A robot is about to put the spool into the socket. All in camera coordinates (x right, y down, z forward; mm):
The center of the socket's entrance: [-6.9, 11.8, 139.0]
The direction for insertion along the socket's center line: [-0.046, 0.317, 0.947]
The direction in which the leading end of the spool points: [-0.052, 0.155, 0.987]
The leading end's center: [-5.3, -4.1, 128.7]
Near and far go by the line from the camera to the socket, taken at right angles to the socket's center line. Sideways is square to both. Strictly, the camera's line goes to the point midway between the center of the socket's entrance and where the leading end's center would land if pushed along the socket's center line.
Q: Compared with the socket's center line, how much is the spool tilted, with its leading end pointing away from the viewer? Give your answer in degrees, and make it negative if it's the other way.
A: 10
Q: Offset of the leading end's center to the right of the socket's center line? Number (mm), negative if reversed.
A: 1
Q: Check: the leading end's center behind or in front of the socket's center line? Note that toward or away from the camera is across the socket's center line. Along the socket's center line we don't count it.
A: Behind
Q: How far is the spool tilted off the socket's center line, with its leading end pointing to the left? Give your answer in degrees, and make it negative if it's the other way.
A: 0
